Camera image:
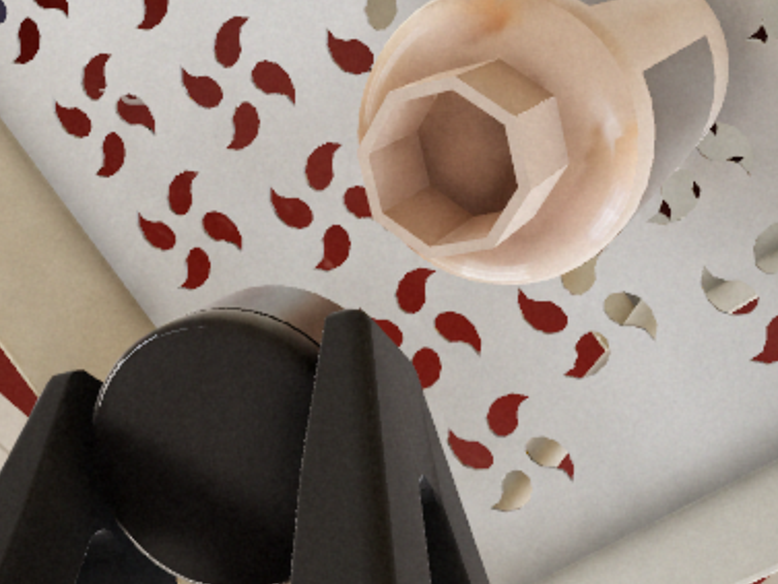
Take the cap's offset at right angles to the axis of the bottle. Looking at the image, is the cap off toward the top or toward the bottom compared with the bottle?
It's off toward the bottom of the image.
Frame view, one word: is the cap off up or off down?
down
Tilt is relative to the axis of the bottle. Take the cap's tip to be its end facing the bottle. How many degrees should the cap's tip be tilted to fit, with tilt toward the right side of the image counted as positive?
8°
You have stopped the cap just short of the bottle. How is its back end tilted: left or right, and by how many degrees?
Right, 8°
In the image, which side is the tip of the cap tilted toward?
Left
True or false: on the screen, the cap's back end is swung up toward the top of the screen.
True
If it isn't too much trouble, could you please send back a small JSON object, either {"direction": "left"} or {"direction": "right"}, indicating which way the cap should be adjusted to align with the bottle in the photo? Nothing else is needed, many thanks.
{"direction": "right"}
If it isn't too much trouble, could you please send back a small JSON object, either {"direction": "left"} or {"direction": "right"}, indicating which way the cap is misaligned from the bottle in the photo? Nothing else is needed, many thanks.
{"direction": "left"}
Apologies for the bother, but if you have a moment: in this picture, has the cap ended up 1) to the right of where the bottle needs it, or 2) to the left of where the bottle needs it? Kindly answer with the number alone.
2
